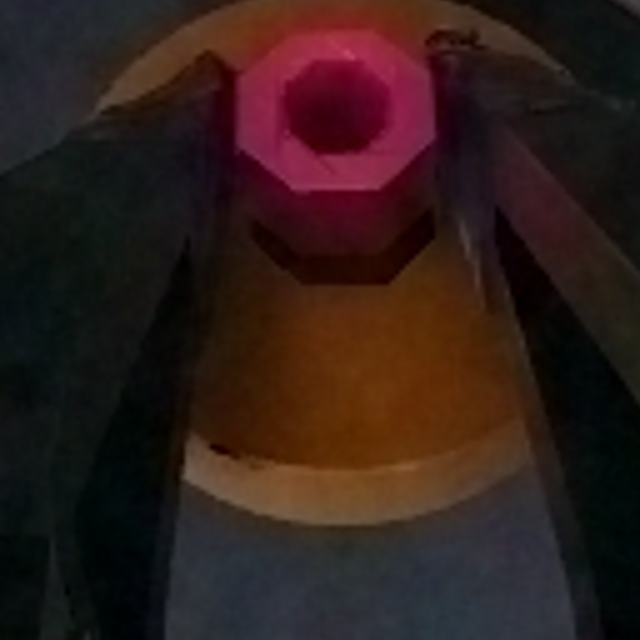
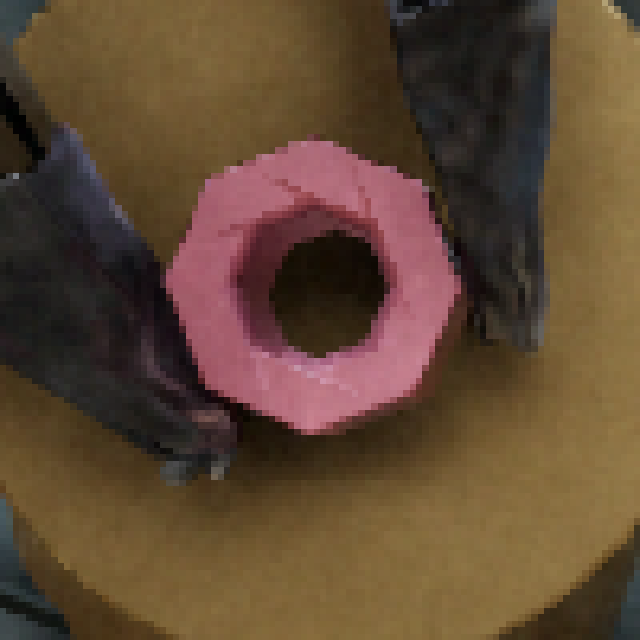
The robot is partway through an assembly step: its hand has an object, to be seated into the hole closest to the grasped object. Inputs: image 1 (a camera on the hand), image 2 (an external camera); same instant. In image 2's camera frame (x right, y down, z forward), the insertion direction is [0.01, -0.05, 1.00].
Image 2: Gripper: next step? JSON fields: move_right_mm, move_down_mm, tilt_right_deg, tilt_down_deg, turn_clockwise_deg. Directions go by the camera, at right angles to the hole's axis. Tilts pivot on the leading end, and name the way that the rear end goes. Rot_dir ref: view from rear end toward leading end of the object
{"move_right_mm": -1.1, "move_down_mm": -1.5, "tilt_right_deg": 0, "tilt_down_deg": 0, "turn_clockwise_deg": 0}
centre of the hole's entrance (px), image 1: [342, 201]
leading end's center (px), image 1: [338, 176]
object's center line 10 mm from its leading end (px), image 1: [336, 123]
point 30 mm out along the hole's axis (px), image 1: [339, 30]
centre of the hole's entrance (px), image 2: [328, 281]
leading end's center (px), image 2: [337, 298]
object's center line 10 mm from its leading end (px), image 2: [318, 288]
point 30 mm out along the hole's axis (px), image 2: [259, 244]
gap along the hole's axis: 2 mm
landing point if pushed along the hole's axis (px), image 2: [341, 300]
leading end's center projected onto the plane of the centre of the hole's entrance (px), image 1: [338, 188]
